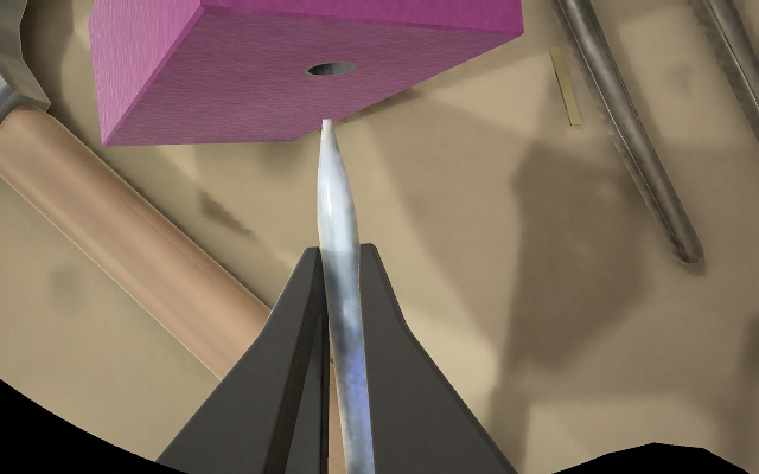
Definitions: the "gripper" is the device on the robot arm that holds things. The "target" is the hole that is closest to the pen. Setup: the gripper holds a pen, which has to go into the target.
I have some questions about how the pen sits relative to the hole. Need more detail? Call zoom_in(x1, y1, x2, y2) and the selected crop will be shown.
zoom_in(210, 0, 480, 270)
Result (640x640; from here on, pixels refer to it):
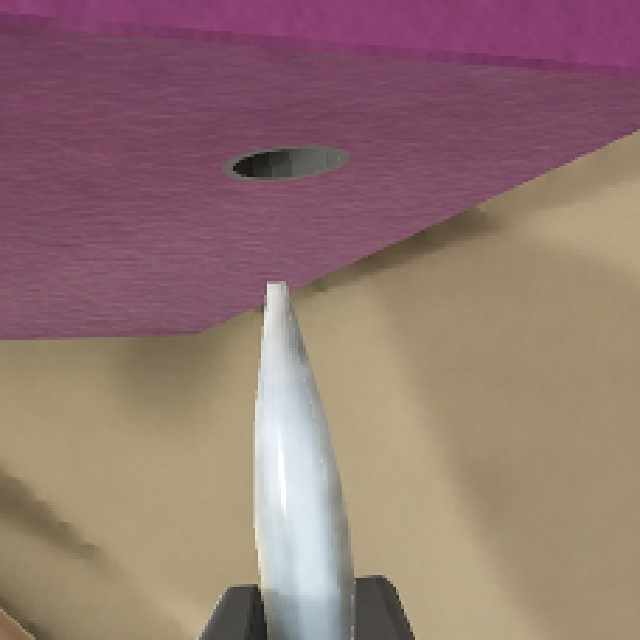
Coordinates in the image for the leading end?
[276, 281]
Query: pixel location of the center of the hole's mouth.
[285, 163]
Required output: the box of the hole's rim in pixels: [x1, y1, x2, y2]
[232, 148, 338, 178]
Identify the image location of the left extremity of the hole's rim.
[231, 169]
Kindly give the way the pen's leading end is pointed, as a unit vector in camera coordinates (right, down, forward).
[-0.08, -0.96, -0.28]
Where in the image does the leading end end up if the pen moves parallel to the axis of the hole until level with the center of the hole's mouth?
[263, 172]
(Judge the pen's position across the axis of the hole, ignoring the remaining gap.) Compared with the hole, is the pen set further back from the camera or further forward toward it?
Further back
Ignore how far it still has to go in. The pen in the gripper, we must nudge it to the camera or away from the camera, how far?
To the camera, 2.0 mm.
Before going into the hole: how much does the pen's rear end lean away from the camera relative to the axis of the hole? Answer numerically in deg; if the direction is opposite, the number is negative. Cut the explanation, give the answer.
16
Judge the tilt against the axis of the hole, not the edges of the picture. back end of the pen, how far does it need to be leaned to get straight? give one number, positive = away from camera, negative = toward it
-16°
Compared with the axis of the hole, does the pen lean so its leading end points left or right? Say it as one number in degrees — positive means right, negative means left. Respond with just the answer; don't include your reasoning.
1
